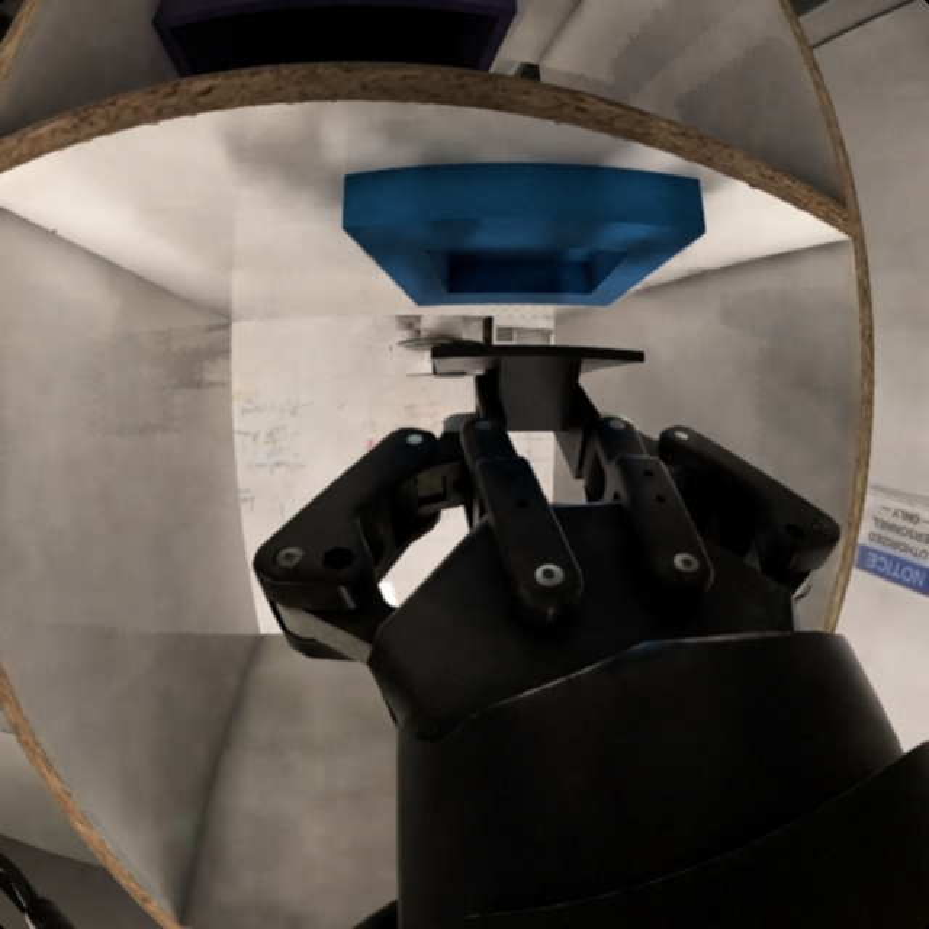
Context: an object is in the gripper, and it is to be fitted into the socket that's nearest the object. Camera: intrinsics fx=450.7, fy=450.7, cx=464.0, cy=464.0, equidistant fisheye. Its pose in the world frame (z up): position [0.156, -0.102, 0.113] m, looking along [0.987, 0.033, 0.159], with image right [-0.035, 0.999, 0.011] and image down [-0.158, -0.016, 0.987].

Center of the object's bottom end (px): (524, 354)
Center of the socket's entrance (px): (523, 274)
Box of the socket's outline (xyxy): [424, 249, 631, 294]
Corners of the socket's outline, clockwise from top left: (424, 249), (631, 252), (590, 294), (447, 293)
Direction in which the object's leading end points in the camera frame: [-0.01, -0.99, -0.14]
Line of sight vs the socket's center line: 75 degrees
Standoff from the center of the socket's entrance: 33 mm
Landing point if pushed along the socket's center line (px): (522, 267)
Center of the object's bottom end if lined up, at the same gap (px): (525, 356)
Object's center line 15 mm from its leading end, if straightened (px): (524, 395)
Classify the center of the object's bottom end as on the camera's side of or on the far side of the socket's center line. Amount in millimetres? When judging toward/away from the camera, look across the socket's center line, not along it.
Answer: Hard to tell from this view: somewhere between 12 mm to the camera's side and 1 mm to the camera's side. I'd look again from closer, or from another side.
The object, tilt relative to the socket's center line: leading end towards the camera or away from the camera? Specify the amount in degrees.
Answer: 1 degree away
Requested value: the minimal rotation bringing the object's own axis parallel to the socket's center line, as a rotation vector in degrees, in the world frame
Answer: [0, 1, 0]
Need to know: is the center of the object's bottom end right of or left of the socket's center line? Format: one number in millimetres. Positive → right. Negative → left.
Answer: 0
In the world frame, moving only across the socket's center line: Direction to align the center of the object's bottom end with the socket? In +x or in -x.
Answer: +x
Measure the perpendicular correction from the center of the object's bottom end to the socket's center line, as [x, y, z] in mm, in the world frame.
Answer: [9.1, 2.0, 0.0]
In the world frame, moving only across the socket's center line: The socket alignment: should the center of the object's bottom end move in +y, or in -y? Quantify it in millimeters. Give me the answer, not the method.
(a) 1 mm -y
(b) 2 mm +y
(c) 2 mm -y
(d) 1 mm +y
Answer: b
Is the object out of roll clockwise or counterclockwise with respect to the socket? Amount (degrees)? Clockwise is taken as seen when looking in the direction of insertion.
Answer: 6 degrees clockwise
